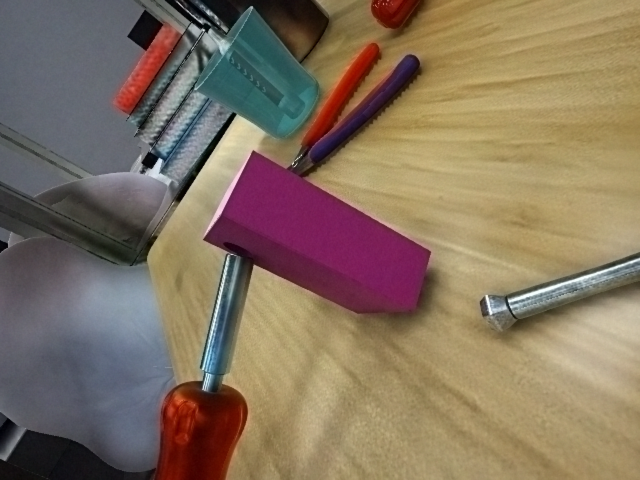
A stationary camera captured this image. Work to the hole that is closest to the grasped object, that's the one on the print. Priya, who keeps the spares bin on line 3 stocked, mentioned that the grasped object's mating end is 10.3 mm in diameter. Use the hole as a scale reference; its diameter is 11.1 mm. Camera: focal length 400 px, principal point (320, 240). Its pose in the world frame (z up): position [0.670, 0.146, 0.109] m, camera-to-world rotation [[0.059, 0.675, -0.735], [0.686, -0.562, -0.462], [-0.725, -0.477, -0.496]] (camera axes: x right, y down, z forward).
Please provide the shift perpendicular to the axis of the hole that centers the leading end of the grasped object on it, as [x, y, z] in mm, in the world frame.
[0.2, 0.3, 2.1]
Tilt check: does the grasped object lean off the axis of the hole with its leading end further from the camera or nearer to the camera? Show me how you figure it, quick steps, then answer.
If it were straight, the grasped object would be seen about 77° from end-on
It's seen about 87° from end-on
Its rear end leans 87 - 77 = 10° further from the camera, so its leading end points nearer to the camera
=> nearer
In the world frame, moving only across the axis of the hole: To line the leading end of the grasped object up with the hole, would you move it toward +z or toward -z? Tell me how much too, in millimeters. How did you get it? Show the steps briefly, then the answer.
Move to the right ≈ -1.9 mm, along [0.21, 0.30, -0.93]
Move further from the camera ≈ -1.1 mm, along [-0.53, -0.76, -0.37]
z: -1.9 × -0.93 + -1.1 × -0.37 = 2.2 mm
=> +z, 2.2 mm
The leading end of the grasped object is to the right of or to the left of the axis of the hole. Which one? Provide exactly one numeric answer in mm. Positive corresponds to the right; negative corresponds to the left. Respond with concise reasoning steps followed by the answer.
Leading end at (240, 256), hole at (237, 249)
Gap along the axis ≈ 1.4 mm
Pushed straight in, it lands at (242, 252)
Its miss has a component of 5.3 px to the right
Scale that way ≈ 2.84 px/mm
Offset = 5.3 / 2.84 = 1.9 mm
=> +1.9
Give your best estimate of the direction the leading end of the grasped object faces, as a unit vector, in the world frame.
[-0.74, 0.62, 0.26]
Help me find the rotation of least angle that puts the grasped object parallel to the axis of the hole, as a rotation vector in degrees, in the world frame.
[-9, -12, 5]
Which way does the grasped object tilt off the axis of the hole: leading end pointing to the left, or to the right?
left
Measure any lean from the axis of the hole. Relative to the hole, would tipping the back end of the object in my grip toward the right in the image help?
No
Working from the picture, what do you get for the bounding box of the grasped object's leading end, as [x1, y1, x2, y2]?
[226, 252, 255, 259]
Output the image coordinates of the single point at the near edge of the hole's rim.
(239, 246)
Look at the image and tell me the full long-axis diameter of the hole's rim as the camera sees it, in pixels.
32 px
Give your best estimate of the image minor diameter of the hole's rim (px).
8 px
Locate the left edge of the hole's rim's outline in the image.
(223, 243)
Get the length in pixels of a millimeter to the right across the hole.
2.9
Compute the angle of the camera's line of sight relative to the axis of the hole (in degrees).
76°
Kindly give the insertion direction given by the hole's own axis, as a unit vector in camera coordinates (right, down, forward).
[0.35, -0.88, 0.34]
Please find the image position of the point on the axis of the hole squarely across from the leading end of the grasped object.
(236, 253)
